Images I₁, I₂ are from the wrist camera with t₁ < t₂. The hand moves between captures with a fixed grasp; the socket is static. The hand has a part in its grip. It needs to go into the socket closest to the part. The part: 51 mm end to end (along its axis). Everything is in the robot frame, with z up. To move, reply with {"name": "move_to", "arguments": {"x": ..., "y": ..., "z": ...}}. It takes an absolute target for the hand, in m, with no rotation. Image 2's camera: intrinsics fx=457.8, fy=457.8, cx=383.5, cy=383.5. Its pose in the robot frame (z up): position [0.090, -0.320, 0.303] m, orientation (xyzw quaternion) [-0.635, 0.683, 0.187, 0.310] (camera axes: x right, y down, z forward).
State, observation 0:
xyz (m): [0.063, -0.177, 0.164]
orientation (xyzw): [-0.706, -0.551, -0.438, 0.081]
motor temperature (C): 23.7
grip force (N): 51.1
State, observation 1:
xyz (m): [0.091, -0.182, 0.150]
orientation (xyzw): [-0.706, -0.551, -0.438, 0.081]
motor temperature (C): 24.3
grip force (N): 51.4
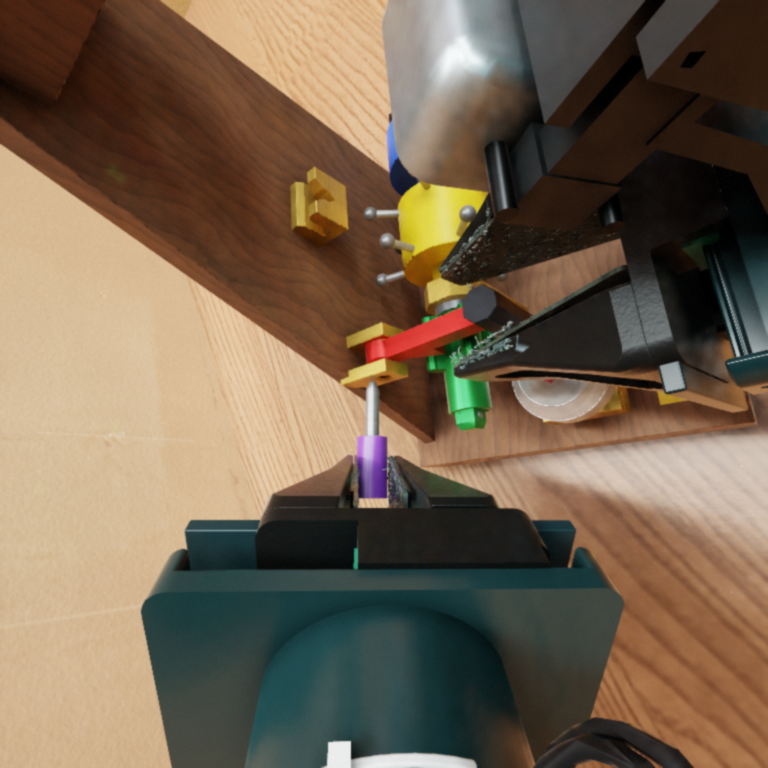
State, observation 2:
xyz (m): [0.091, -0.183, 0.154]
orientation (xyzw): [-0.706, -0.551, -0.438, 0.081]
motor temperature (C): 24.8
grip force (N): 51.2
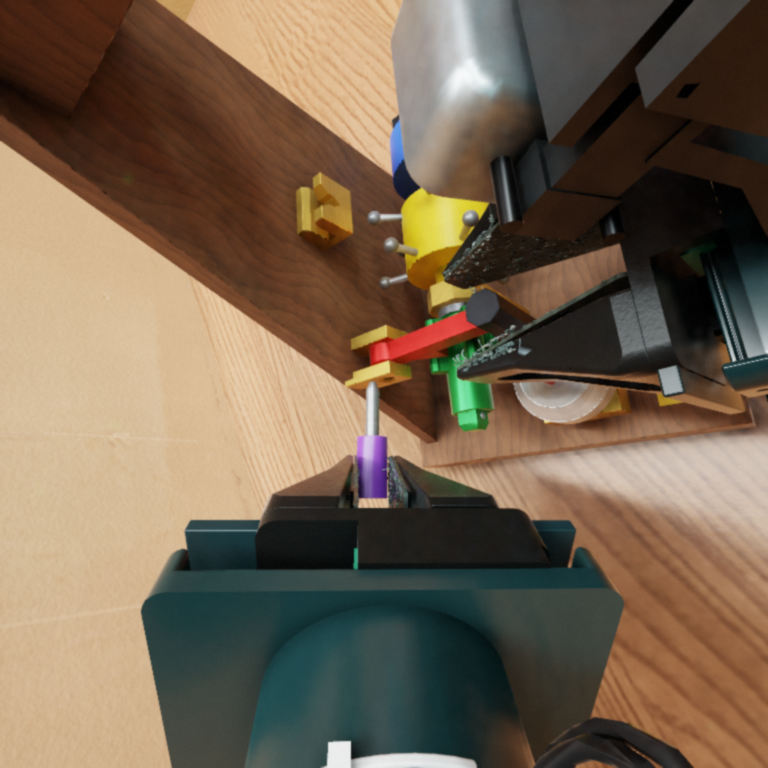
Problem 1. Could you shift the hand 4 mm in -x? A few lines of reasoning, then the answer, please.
Now at [0.091, -0.183, 0.154]
Move by [-0.004, 0.000, 0.000]
x: 0.091 - 0.004 = 0.087
y: -0.183 + 0.000 = -0.183
z: 0.154 + 0.000 = 0.154
Answer: {"name": "move_to", "arguments": {"x": 0.087, "y": -0.183, "z": 0.154}}
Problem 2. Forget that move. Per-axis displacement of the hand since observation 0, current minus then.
[0.028, -0.006, -0.010]
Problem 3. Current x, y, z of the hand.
[0.091, -0.183, 0.154]
